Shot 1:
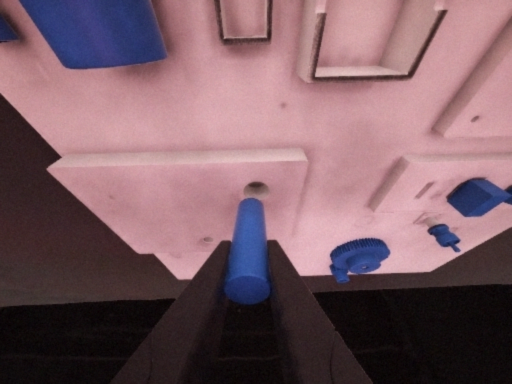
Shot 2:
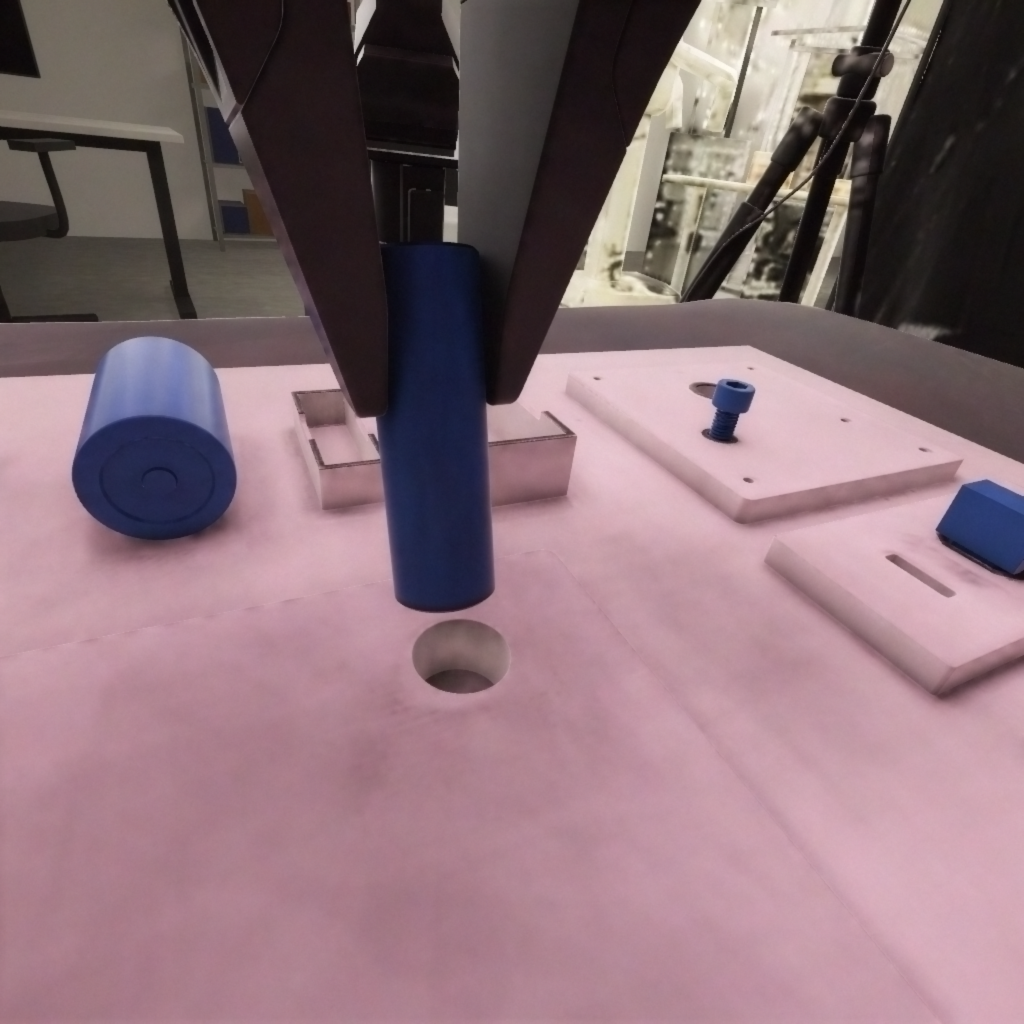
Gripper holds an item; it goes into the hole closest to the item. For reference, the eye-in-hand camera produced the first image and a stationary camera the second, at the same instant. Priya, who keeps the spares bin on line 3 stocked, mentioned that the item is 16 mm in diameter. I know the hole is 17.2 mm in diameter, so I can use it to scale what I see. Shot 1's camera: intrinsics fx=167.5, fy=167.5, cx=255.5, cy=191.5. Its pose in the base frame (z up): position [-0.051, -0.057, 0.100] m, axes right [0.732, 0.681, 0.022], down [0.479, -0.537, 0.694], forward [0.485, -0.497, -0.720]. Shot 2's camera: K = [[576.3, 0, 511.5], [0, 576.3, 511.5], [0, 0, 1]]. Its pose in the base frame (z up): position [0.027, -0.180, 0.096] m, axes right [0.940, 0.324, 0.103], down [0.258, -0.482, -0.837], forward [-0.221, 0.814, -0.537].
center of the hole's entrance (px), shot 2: (462, 653)
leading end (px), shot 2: (445, 591)
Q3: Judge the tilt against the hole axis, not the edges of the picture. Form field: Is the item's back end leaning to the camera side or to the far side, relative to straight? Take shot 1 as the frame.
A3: The back end leans 17° to the camera side.
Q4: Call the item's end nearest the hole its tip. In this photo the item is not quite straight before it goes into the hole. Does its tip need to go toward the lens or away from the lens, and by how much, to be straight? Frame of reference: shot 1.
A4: Toward the lens, 17°
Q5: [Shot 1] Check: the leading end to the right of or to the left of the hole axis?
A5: left
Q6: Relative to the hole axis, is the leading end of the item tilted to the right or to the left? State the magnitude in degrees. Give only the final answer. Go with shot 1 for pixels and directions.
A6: right, 1 deg
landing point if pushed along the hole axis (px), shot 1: (250, 191)
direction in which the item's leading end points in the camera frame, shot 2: [0.04, 0.95, 0.29]
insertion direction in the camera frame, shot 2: [-0.10, 0.84, 0.54]
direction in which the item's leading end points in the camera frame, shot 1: [-0.01, -0.45, 0.89]
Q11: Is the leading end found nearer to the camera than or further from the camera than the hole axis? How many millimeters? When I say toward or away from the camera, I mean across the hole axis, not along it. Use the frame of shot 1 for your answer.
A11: nearer, 0.2 mm
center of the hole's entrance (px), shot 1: (256, 191)
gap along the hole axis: 15.1 mm
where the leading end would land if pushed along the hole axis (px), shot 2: (442, 657)
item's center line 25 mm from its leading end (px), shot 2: (433, 436)
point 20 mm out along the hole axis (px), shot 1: (257, 215)
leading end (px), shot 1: (250, 209)
